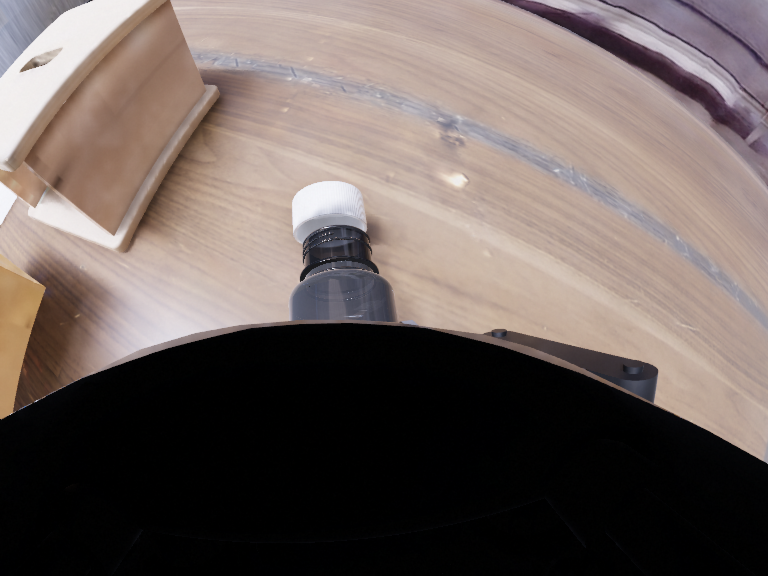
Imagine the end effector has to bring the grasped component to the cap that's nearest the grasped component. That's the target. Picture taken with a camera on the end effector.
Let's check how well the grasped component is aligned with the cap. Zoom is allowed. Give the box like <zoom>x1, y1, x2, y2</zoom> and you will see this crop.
<zoom>270, 180, 470, 380</zoom>
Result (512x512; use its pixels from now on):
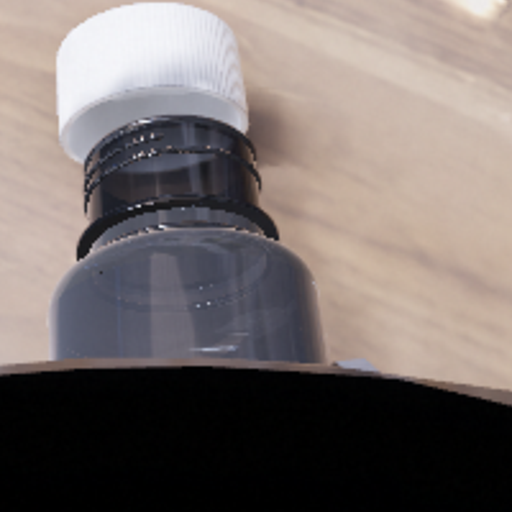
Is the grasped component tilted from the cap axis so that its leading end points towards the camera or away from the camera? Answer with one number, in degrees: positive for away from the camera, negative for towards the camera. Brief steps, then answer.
If it were straight, the grasped component would be seen about 64° from end-on
It's seen about 56° from end-on
Its rear end leans 64 - 56 = 8° towards the camera, so its leading end points away from the camera
Answer: +8
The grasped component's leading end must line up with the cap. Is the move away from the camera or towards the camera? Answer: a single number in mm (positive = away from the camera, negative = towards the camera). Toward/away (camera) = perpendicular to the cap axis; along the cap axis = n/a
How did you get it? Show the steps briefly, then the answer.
Leading end at (170, 164), cap at (154, 133)
Gap along the axis ≈ 7.8 mm
Pushed straight in, it lands at (166, 127)
Its miss has a component of 5.2 px towards the camera
Scale that way ≈ 2.43 px/mm
Offset = 5.2 / 2.43 = 2.1 mm
Answer: +2.1
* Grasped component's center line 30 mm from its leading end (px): (184, 310)
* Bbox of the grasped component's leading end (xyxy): [83, 111, 256, 209]
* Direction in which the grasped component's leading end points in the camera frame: [-0.14, -0.89, 0.43]
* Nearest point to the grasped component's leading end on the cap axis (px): (157, 170)
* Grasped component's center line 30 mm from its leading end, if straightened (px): (187, 318)
